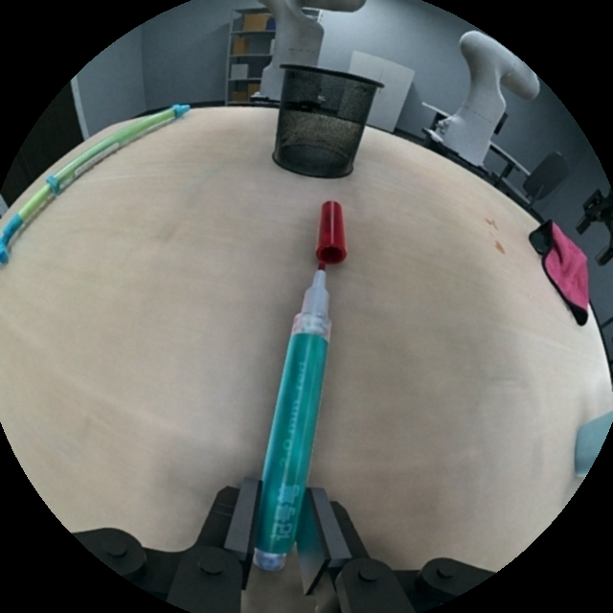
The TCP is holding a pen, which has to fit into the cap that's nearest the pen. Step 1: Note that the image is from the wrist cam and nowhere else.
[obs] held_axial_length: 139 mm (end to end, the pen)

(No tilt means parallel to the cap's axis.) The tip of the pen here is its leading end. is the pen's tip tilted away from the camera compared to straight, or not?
yes
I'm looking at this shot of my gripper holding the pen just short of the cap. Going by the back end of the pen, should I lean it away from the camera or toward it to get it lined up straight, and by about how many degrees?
Away from the camera, 2°
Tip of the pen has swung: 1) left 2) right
2
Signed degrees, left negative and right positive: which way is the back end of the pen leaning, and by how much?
-5°
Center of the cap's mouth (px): (331, 254)
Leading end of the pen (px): (322, 263)
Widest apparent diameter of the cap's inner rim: 23 px
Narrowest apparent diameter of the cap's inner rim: 16 px
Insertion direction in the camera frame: [0.08, -0.86, 0.50]
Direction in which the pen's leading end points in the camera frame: [0.16, -0.84, 0.52]
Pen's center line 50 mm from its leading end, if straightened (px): (317, 357)
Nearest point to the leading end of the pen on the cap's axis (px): (331, 264)
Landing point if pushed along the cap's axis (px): (322, 253)
